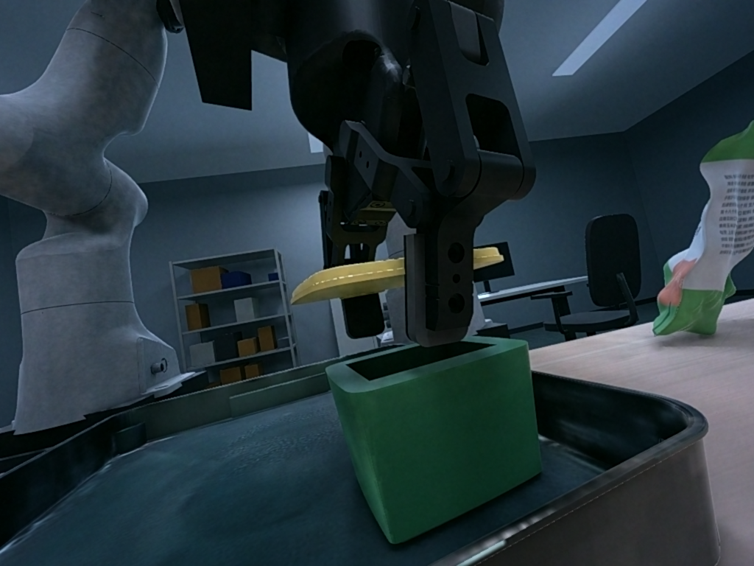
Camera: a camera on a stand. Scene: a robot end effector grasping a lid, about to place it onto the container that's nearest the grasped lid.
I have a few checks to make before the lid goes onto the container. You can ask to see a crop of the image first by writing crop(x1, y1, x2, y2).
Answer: crop(220, 130, 600, 510)
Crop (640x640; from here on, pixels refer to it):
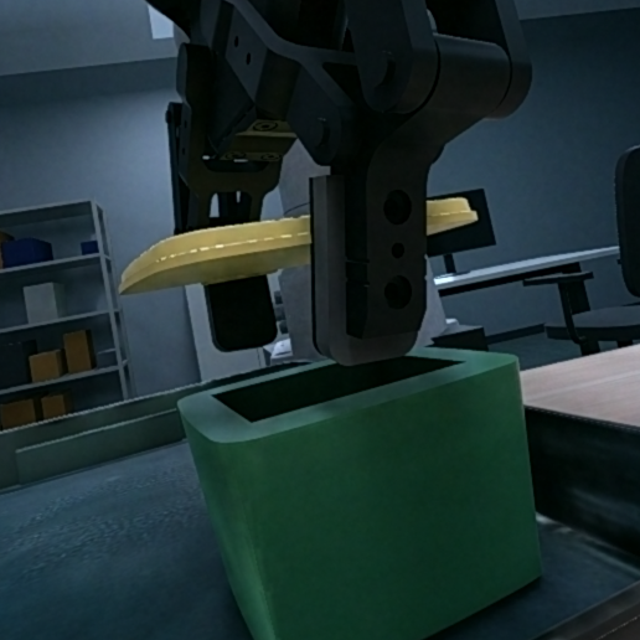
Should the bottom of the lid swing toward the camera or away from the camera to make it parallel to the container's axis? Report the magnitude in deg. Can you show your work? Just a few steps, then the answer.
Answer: If it were straight, the lid would be seen about 93° from end-on
It's seen about 93° from end-on
Its tail end leans 93 - 93 = 0°
Answer: 0 deg
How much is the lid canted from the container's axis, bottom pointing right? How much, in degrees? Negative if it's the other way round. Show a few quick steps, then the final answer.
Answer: Bottom at (285, 264)
10 mm back along its center line: (278, 230)
If it were straight, that would be at (279, 230)
The difference has a component of 0.2 px left
At about 3.48 px/mm, that's 0.2 / 3.48 = 0.1 mm
Its tail end leans asin(0.1 / 10) = 1° that way, so its bottom points right
Answer: +1
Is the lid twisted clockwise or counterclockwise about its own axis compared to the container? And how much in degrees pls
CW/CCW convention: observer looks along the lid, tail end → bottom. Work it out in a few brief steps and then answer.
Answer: Across its bottom, its midline runs from (127, 291) to (405, 244)
Matched to the container, that would run from (125, 293) to (417, 241)
So it's rolled about 8° counterclockwise
Answer: Counterclockwise, 8 deg
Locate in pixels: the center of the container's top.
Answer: (330, 380)
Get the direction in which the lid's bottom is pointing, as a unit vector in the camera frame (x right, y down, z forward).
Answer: [0.19, 0.98, -0.08]
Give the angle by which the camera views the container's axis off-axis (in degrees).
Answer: 79 deg
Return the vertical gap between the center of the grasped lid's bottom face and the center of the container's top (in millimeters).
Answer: 34.7 mm
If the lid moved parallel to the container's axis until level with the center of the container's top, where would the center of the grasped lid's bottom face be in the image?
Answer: (309, 386)
